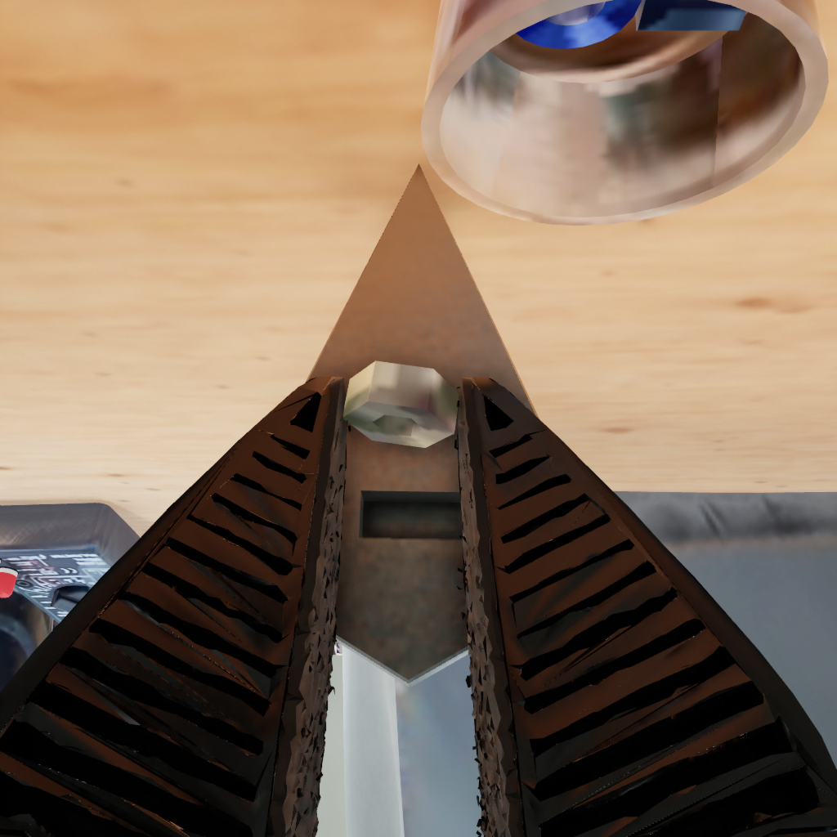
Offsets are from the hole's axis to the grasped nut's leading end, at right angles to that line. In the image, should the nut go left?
No
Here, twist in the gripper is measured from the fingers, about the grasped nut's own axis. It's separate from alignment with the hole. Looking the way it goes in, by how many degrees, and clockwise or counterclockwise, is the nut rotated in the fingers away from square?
It's rotated 8° clockwise away from square.
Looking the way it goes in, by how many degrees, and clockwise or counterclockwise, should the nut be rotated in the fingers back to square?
It should be rotated 8° counterclockwise back to square.
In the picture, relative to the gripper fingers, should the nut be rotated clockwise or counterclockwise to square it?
It should be rotated counterclockwise.
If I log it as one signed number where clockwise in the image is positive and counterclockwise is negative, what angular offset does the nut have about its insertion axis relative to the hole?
7°
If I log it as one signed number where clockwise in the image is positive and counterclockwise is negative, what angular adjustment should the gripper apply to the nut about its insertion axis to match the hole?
-7°
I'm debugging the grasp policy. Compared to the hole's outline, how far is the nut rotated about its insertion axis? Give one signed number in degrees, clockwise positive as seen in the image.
7°
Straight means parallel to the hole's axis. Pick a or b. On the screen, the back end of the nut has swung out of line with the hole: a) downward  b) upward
b
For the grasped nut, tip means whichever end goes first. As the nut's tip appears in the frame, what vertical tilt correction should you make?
Tip tilted up
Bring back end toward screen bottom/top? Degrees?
Toward screen bottom, 6°
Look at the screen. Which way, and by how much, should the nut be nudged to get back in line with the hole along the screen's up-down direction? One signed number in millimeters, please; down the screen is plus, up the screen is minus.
+6.0 mm
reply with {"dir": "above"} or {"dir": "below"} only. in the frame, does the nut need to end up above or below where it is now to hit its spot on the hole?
{"dir": "below"}
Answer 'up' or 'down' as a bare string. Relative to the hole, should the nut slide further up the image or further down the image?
down
